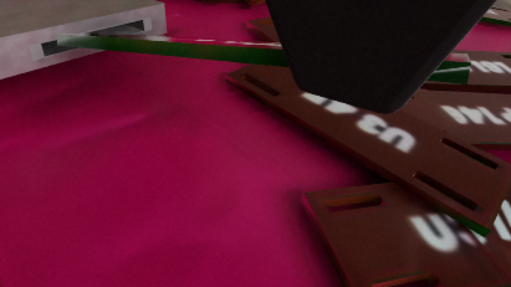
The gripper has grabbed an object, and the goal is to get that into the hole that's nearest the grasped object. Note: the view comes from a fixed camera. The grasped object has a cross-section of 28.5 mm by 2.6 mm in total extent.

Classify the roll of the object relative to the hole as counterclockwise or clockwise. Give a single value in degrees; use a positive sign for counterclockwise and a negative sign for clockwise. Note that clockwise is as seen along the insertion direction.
-14

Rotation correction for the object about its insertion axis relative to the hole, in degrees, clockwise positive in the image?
-14

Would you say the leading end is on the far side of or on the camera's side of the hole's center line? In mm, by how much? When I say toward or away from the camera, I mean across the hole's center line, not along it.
0 mm

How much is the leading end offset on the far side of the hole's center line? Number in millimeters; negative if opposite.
0

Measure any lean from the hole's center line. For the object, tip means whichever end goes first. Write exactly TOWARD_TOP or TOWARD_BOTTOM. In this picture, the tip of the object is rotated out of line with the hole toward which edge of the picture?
TOWARD_BOTTOM

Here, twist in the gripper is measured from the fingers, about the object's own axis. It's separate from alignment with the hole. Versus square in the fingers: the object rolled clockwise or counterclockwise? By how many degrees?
Clockwise, 16°

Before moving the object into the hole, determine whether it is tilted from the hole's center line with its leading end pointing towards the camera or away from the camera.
Towards

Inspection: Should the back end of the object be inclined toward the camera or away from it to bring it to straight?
The back end should be inclined 6° toward the camera.
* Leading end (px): (107, 39)
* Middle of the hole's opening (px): (98, 36)
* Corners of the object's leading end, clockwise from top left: (56, 33), (147, 34), (147, 43), (57, 45)
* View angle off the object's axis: 40°
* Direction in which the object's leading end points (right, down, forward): [-0.86, -0.15, 0.49]
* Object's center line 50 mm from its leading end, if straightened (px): (258, 97)
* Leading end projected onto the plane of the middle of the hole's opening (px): (99, 36)
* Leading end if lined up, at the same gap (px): (106, 39)
